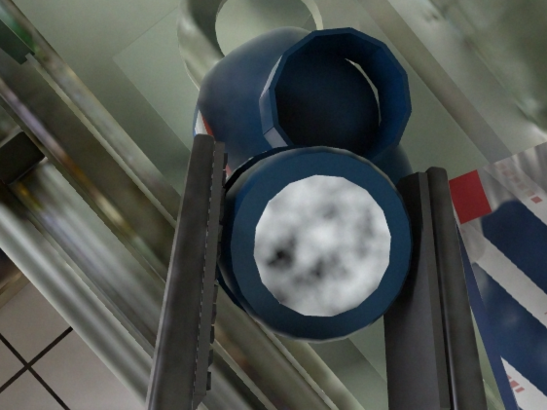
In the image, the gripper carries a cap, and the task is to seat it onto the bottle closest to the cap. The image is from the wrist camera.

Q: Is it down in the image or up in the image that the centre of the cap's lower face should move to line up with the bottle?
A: up
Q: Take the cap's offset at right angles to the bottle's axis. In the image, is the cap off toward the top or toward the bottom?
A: Bottom
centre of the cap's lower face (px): [295, 235]
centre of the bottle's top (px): [341, 99]
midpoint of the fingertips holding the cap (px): [309, 181]
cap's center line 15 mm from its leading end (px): [310, 241]
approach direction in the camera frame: [-0.14, 0.04, 0.99]
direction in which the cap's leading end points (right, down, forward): [-0.19, 0.01, 0.98]
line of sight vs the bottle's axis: 16 deg
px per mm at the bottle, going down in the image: 4.0
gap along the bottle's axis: 4.4 mm
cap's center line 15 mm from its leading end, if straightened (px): [307, 238]
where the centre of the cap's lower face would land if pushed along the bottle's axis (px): [292, 234]
